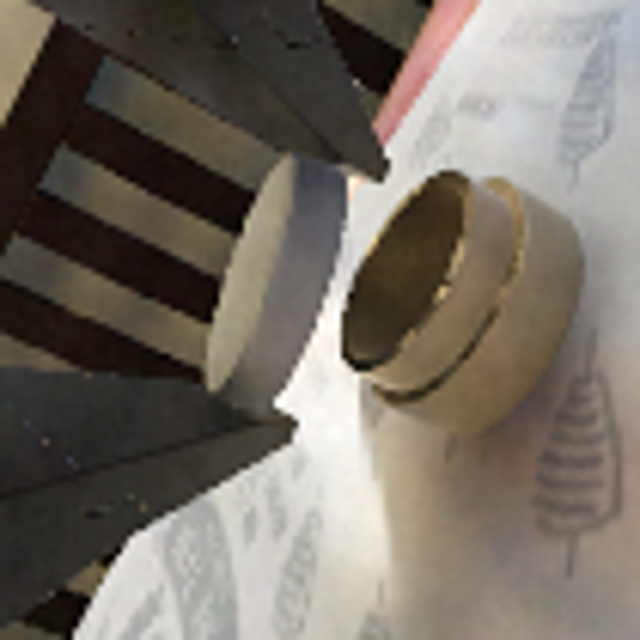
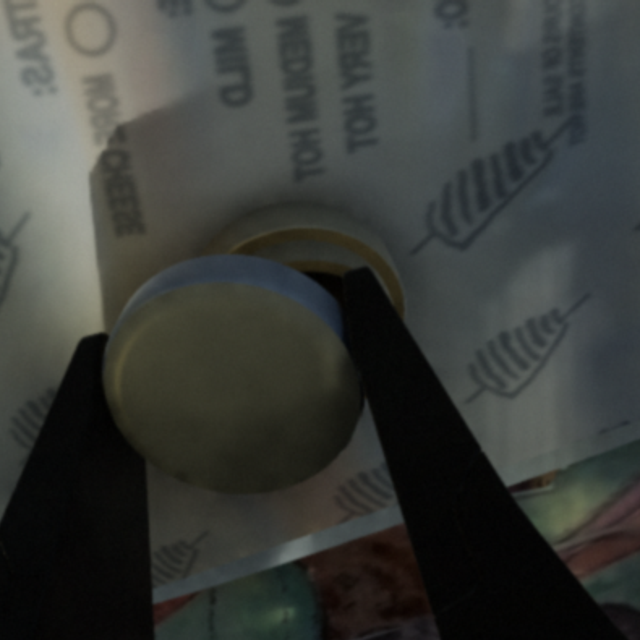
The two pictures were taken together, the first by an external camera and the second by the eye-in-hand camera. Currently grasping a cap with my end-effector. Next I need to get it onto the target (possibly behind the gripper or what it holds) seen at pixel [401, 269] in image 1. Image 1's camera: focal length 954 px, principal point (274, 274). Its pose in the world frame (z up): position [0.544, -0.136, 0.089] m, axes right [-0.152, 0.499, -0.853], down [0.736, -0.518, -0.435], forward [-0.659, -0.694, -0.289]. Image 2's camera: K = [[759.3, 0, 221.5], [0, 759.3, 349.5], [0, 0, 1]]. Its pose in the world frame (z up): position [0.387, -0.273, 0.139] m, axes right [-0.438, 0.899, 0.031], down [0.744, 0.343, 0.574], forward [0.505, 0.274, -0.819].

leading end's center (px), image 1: (297, 289)
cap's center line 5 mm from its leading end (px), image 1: (267, 279)
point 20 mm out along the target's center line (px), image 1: (287, 208)
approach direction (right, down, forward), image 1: [0.85, 0.43, 0.29]
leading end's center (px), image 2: (236, 367)
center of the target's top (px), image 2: (302, 347)
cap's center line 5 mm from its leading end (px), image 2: (232, 385)
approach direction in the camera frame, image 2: [-0.03, -0.57, 0.82]
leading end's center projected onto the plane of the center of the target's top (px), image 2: (233, 330)
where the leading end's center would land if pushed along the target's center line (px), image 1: (354, 318)

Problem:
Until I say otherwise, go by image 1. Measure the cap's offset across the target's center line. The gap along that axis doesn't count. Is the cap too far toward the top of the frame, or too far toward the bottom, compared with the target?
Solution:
Too far toward the bottom

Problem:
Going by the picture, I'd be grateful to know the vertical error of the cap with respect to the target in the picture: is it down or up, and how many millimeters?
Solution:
Down, 10.0 mm

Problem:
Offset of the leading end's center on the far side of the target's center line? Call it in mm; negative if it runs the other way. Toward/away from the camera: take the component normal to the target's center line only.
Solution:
+7.3

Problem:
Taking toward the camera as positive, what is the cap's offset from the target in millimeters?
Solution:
-7.3 mm

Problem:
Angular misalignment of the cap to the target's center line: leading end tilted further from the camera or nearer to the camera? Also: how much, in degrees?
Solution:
nearer, 6°

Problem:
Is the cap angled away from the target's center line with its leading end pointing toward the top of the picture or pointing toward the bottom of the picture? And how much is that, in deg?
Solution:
up, 8°

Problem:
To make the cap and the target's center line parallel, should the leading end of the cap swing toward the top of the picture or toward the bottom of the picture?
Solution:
down

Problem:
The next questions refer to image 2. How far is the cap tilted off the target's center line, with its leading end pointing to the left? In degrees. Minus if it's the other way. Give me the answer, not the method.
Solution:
-9

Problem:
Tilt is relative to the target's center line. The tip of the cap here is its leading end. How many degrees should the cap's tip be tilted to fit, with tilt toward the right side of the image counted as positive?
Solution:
-9°
